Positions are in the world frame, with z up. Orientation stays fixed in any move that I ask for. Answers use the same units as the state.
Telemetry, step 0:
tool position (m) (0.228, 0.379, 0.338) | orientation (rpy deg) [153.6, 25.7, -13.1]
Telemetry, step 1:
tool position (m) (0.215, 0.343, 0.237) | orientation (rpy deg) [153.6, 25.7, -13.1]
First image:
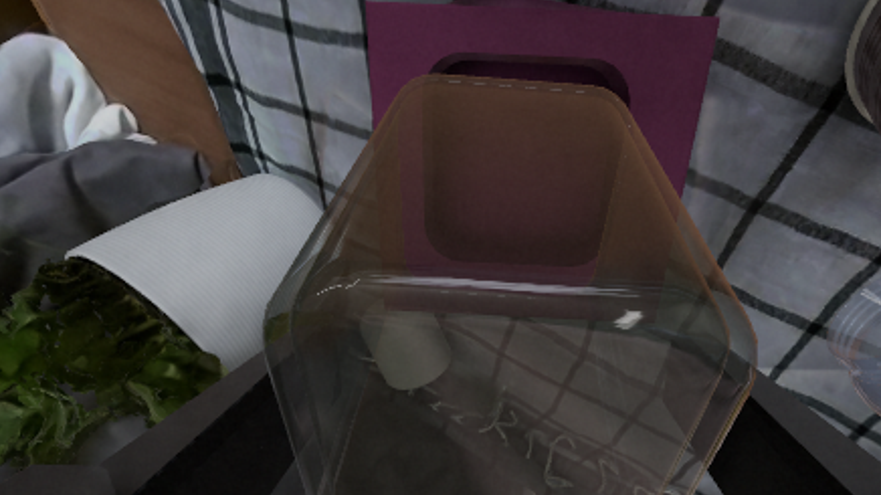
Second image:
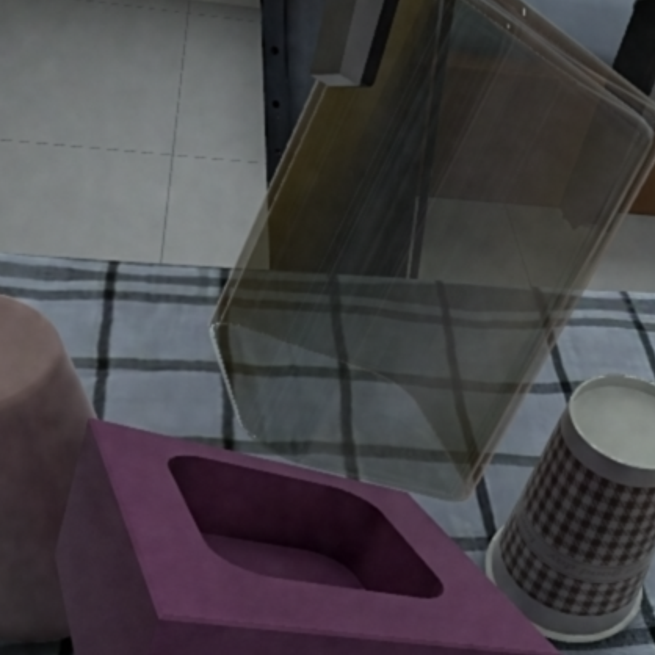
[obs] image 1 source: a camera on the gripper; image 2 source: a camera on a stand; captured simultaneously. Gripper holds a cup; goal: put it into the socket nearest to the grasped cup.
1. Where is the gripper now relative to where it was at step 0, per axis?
(-0.013, -0.036, -0.101)
